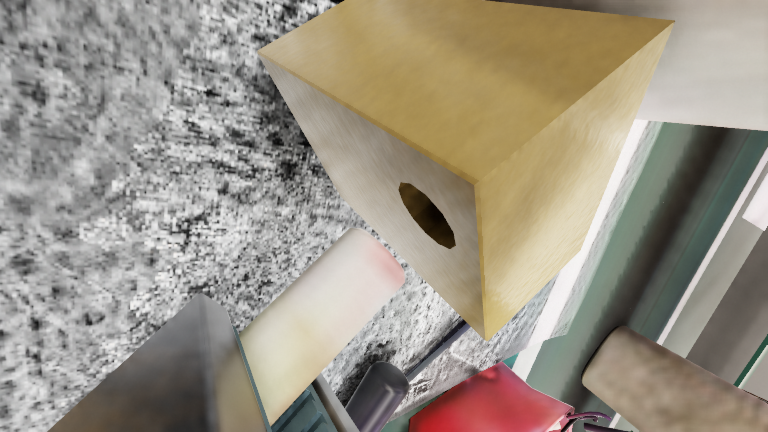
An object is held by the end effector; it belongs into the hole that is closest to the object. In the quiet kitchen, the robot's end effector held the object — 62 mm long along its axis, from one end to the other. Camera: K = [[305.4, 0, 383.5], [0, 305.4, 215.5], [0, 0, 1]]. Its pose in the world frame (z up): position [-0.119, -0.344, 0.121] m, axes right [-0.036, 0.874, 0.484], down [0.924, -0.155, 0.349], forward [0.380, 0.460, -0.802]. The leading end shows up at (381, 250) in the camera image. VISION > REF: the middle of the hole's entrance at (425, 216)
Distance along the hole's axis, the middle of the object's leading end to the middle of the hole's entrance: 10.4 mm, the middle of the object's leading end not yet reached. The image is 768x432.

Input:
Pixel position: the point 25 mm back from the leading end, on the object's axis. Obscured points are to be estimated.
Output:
(263, 370)
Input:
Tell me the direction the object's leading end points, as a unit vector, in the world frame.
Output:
[-0.57, 0.82, -0.08]
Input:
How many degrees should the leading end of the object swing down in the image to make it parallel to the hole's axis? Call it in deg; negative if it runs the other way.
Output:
6.3
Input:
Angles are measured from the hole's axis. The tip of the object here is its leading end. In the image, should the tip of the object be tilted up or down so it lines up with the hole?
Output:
down
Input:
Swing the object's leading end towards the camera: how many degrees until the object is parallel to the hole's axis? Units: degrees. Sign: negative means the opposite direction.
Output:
0.9
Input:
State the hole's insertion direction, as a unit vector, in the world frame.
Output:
[-0.51, 0.86, 0.00]
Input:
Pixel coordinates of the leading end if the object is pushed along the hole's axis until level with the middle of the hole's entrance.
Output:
(428, 213)
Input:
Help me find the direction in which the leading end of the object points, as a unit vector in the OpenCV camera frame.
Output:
[0.70, -0.68, 0.23]
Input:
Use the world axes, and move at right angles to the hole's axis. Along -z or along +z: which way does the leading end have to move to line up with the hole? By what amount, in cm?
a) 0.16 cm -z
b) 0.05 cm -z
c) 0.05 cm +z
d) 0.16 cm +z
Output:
a
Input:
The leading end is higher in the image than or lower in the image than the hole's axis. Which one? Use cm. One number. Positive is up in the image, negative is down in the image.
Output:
0.01
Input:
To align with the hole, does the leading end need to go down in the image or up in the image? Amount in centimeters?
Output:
down, 0.01 cm
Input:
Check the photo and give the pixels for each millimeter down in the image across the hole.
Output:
5.6
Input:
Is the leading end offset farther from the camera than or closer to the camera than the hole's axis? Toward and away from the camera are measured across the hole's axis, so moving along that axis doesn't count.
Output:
closer
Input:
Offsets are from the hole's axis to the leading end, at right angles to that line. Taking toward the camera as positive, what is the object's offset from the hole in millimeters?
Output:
2.2 mm
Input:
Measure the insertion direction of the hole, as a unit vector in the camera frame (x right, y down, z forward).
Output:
[0.77, -0.60, 0.20]
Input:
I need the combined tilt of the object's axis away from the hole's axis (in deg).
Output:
6.3°
